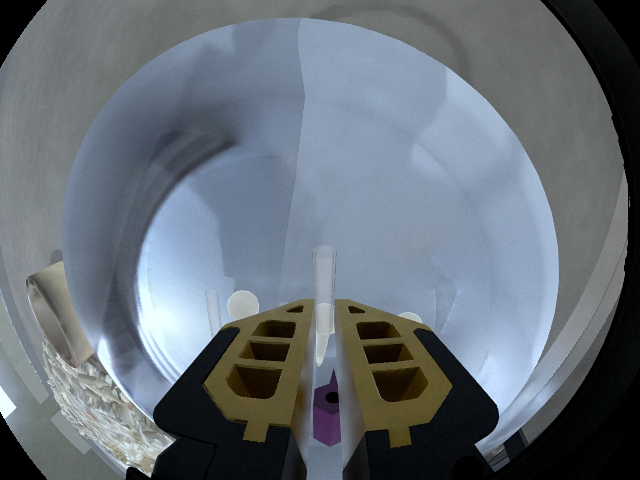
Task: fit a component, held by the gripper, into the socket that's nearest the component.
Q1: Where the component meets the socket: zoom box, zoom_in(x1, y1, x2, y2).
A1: zoom_in(240, 240, 460, 460)
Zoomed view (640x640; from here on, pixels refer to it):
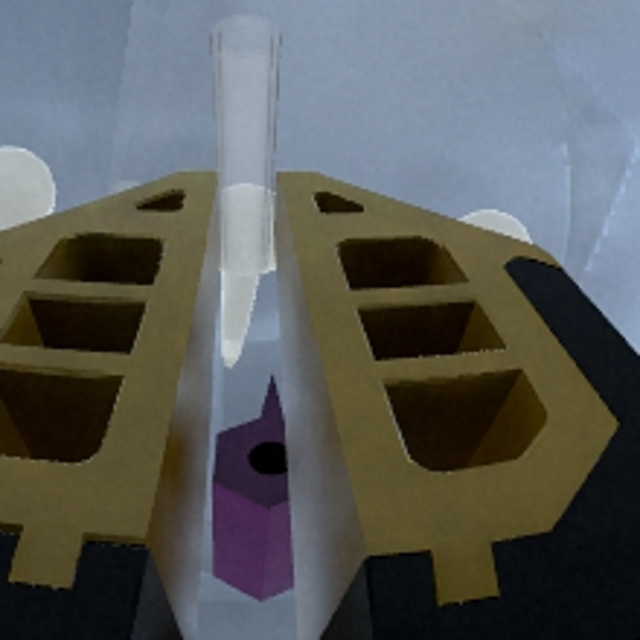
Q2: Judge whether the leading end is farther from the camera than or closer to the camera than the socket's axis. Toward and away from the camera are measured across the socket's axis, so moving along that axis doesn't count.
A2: Farther
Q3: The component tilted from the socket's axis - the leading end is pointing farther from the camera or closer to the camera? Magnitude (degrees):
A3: Farther, 20°
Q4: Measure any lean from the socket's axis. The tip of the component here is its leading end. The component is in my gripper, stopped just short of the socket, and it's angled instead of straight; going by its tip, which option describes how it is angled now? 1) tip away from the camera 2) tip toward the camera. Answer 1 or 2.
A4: 1
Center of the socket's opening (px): (271, 458)
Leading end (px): (244, 259)
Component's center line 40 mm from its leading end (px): (245, 42)
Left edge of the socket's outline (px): (247, 457)
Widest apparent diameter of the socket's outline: 47 px
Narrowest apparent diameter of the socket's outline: 34 px
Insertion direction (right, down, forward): [-0.01, 0.96, 0.28]
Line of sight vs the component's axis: 33°
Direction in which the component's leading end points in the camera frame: [0.01, 0.81, 0.59]
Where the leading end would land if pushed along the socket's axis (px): (239, 450)
